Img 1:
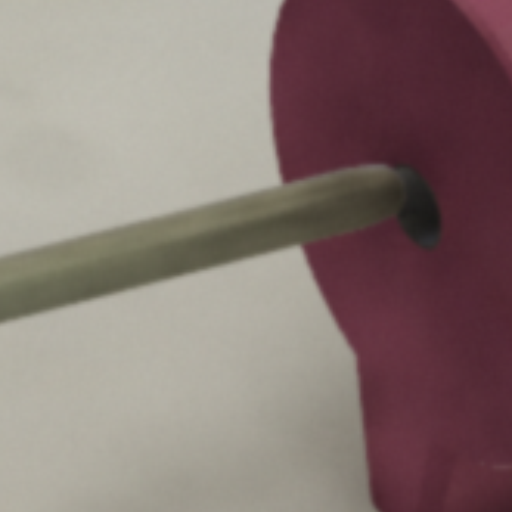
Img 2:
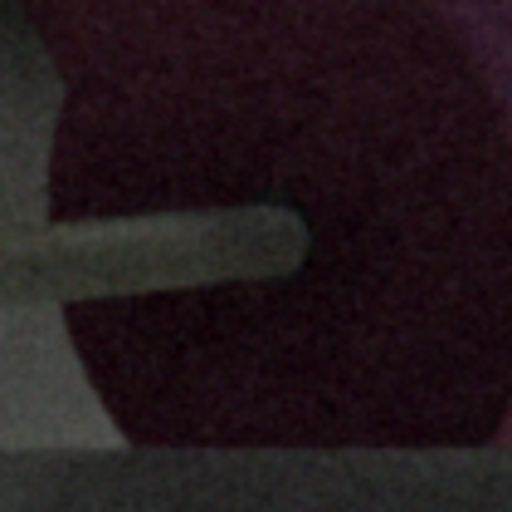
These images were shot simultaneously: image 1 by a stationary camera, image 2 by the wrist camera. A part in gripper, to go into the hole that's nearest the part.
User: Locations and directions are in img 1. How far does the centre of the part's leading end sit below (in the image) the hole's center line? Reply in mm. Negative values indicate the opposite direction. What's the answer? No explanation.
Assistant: -1.8
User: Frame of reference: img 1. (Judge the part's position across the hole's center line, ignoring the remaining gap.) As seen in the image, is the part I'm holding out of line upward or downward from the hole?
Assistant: upward
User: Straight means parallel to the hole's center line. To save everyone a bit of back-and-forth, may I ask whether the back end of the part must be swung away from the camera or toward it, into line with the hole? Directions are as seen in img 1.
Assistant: Toward
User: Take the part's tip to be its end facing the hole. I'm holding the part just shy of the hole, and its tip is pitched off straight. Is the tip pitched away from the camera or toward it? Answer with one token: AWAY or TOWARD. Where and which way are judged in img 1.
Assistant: TOWARD
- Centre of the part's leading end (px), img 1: (396, 187)
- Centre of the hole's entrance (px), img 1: (415, 206)
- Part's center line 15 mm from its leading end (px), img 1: (211, 235)
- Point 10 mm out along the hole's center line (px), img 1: (298, 247)
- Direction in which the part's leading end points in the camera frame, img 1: [0.95, -0.23, 0.20]
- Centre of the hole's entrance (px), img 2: (275, 236)
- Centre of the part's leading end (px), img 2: (289, 238)
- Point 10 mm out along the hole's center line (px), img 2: (181, 252)
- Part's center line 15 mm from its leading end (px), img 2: (161, 251)
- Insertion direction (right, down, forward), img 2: [0.72, 0.03, 0.69]
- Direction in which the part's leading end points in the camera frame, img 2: [0.67, 0.09, 0.74]
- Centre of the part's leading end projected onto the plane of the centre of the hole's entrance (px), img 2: (297, 237)
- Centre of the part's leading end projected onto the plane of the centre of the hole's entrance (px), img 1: (405, 184)
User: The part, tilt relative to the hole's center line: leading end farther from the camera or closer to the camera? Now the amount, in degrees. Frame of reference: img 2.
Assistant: 5° farther
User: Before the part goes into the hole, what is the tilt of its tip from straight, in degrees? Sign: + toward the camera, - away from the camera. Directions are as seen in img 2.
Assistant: -5°
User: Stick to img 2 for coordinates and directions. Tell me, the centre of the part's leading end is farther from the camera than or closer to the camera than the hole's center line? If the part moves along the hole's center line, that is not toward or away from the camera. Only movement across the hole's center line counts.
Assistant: Closer
